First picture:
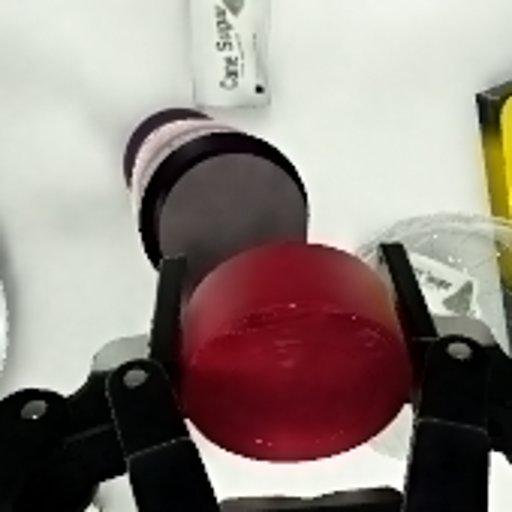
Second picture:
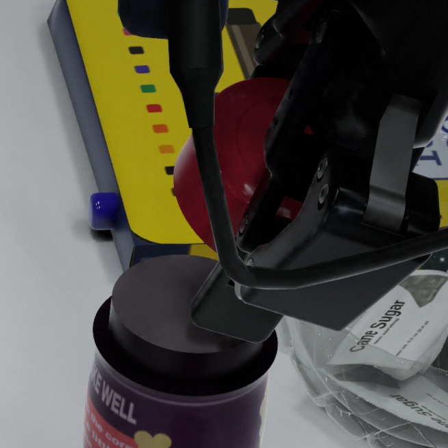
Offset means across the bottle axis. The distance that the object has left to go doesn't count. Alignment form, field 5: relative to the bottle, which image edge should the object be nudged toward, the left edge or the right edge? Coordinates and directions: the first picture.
Left edge
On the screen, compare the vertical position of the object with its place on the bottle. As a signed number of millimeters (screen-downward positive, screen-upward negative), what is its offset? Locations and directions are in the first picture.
+14.7 mm
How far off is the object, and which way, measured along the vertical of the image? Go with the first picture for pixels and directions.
14.7 mm toward the bottom
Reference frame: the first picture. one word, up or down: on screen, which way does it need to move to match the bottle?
up
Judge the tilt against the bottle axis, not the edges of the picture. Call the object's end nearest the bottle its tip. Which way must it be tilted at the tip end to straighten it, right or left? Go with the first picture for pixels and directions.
left
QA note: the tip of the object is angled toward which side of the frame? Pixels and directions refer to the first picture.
Right
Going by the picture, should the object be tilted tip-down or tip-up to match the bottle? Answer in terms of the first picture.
tip-down
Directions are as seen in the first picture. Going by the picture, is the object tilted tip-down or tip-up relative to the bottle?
tip-up
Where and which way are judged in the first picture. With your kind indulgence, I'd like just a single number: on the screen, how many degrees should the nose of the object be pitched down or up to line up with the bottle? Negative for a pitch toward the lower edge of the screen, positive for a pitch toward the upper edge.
-17°
